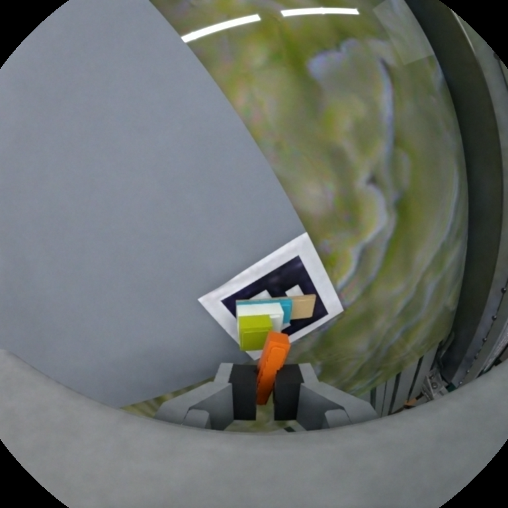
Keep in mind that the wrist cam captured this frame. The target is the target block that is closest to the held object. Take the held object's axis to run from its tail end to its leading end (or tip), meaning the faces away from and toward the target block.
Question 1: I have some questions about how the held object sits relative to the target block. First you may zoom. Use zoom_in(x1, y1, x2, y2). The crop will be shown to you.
zoom_in(210, 310, 340, 440)
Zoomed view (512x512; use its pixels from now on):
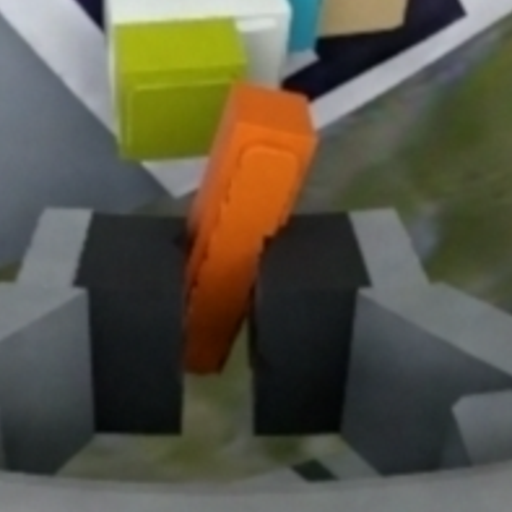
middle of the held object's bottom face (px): (227, 211)
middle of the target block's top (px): (184, 124)
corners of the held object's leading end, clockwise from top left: (234, 79), (307, 96), (220, 321), (155, 308)
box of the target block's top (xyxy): [128, 78, 243, 165]
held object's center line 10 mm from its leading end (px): (228, 265)
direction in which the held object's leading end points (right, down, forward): [0.04, -0.08, 1.00]
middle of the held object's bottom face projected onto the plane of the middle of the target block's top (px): (203, 110)
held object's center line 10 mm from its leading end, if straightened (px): (245, 284)
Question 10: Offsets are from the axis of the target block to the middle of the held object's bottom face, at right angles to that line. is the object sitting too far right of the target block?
yes
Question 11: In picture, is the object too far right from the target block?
Yes
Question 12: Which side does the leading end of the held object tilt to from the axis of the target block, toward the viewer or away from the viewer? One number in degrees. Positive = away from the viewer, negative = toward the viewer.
+19
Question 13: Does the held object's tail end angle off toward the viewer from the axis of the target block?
yes
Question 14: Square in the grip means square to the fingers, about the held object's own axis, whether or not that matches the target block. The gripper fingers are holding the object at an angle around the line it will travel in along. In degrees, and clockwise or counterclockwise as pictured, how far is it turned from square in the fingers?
15 degrees, clockwise
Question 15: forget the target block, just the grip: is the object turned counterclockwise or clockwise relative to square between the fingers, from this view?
clockwise
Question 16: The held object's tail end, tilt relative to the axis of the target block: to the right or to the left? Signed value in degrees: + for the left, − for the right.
+7
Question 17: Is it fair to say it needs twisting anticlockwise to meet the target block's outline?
Yes
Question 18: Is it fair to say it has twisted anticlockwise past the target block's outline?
No
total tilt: 20°
